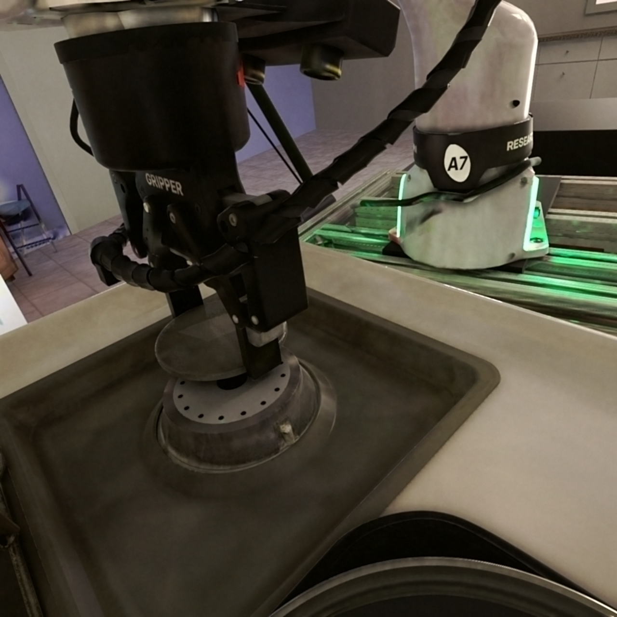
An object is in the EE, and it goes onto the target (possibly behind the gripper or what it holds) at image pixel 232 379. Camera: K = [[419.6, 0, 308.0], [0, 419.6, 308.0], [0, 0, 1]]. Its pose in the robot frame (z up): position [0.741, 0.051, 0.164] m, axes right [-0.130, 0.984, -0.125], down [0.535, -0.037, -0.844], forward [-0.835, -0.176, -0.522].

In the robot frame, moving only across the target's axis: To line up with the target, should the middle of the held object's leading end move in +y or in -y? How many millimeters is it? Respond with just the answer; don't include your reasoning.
+y, 13 mm
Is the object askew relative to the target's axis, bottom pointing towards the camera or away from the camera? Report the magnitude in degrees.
away, 1.1°
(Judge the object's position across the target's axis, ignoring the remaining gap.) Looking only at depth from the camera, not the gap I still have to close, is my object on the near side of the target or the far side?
It's on the far side.
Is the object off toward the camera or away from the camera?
away from the camera
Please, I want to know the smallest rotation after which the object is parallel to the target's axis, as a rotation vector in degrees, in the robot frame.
[2, 0, 0]
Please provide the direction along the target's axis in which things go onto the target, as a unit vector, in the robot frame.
[0.00, 0.00, -1.00]
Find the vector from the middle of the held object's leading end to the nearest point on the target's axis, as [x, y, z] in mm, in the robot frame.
[29.2, 12.6, 0.0]
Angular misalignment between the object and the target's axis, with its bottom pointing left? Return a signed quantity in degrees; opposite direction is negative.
2.0
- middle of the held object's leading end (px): [223, 337]
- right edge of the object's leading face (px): [285, 321]
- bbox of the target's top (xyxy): [173, 344, 289, 423]
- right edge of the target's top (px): [288, 361]
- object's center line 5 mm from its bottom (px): [221, 331]
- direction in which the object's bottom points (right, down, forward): [0.09, 0.84, 0.53]
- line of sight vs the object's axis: 56.1°
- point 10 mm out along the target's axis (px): [228, 365]
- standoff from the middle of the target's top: 9 mm
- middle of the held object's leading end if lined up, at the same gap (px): [228, 367]
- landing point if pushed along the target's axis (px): [226, 348]
